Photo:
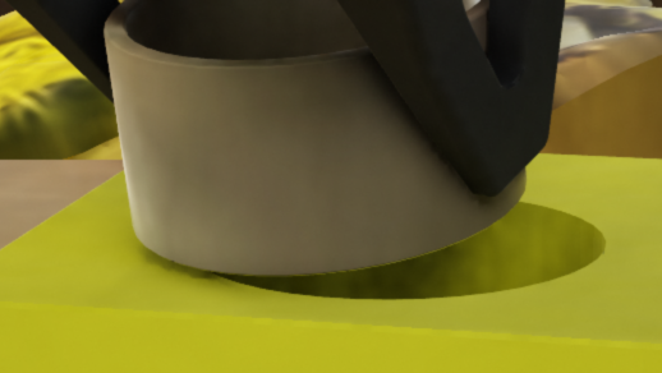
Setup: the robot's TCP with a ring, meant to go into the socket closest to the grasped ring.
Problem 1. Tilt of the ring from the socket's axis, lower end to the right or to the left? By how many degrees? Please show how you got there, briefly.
Lower end at (329, 201)
20 mm back along its center line: (313, 65)
If it were straight, that would be at (326, 60)
The difference has a component of 13.4 px to the left
At about 7.24 px/mm, that's 13.4 / 7.24 = 1.9 mm
Its back end leans asin(1.9 / 20) = 5° that way, so its lower end points to the right
So: Right, 5°

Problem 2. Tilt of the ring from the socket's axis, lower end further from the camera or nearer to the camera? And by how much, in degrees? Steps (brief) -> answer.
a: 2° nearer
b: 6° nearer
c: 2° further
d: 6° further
If it were straight, the ring would be seen about 76° from end-on
It's seen about 70° from end-on
Its back end leans 76 - 70 = 6° nearer to the camera, so its lower end points further from the camera
So: d

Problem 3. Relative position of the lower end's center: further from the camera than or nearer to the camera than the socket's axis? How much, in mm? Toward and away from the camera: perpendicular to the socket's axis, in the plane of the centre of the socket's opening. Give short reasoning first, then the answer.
Lower end at (329, 201), socket at (397, 242)
Gap along the axis ≈ 5.5 mm
Pushed straight in, it lands at (330, 239)
Its miss has a component of 4.6 px further from the camera
Scale that way ≈ 1.81 px/mm
Offset = 4.6 / 1.81 = 2.5 mm
So: Further, 2.5 mm

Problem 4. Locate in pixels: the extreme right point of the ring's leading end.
(526, 180)

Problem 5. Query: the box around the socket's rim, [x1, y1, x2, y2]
[189, 193, 604, 299]

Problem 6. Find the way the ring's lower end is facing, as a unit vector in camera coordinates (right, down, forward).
[0.11, 0.92, 0.37]
